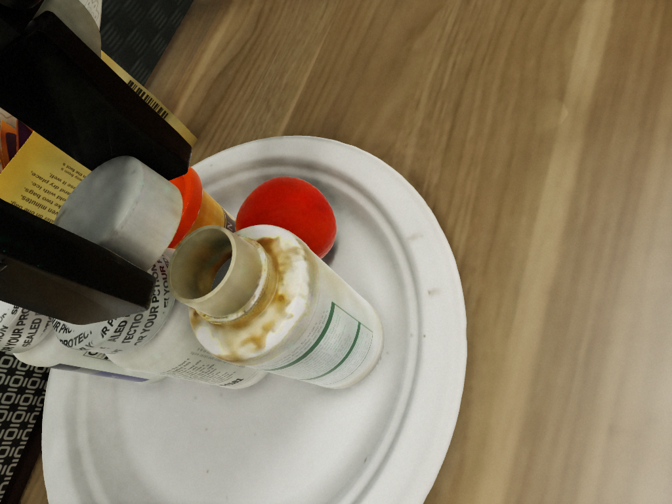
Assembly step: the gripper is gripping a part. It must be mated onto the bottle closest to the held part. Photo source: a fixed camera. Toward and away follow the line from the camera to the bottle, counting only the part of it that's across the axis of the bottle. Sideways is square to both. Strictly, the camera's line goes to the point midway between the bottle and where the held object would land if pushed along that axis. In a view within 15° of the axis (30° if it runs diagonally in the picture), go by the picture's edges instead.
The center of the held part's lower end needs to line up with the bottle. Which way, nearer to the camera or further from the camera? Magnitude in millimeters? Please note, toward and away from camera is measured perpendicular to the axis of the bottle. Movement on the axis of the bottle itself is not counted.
5.8 mm nearer
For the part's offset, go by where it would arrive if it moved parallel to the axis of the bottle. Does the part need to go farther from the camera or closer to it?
Closer to the camera, by 5.8 mm.
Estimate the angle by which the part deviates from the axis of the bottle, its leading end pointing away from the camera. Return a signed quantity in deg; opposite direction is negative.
-5
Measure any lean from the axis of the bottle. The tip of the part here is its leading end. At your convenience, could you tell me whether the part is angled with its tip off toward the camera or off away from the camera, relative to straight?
Toward
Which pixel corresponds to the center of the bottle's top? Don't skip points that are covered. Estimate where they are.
[199, 262]
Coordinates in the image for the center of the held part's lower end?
[138, 232]
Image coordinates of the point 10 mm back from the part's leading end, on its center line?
[98, 209]
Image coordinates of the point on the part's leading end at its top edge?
[172, 184]
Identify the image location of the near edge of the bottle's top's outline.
[227, 277]
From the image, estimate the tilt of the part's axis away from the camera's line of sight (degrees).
61
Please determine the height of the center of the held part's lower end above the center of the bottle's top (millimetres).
14.9
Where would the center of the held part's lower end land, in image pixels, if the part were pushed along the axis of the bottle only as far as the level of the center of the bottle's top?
[184, 258]
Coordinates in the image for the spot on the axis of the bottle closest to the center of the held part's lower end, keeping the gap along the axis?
[154, 236]
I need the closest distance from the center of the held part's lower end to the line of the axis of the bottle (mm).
5.9
